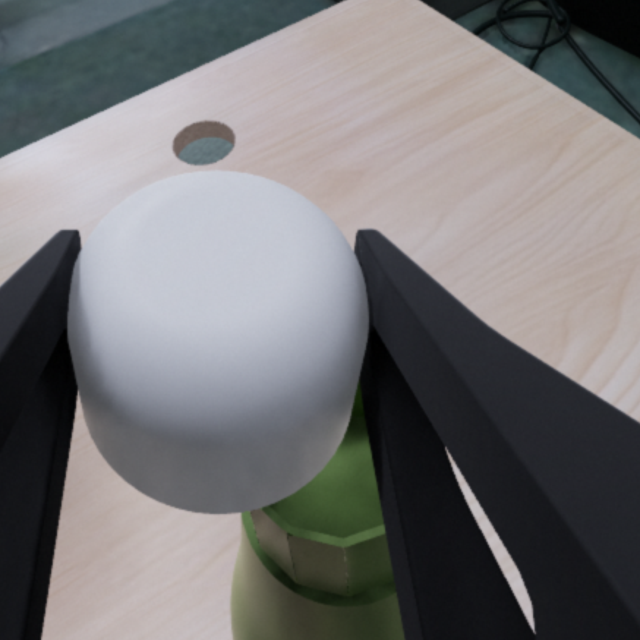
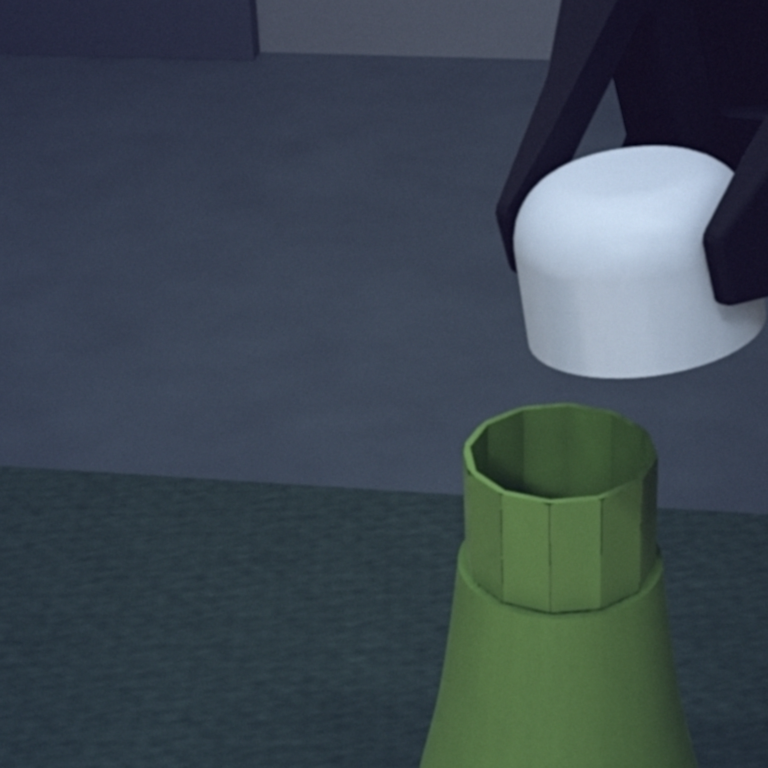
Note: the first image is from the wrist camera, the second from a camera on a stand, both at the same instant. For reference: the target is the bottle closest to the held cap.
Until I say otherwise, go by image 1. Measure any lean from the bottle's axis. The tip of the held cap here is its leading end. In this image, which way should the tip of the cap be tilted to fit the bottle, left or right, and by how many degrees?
Right, 9 degrees
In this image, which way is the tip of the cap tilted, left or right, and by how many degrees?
Left, 9 degrees
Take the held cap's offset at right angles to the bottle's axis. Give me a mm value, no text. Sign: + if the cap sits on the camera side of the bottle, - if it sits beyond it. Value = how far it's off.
1.4
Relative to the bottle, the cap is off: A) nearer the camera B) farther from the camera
A
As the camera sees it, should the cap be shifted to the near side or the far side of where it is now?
the far side
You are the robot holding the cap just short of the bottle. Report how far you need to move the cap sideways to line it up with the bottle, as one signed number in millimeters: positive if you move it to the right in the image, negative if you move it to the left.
+17.4 mm
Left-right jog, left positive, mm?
-17.4 mm
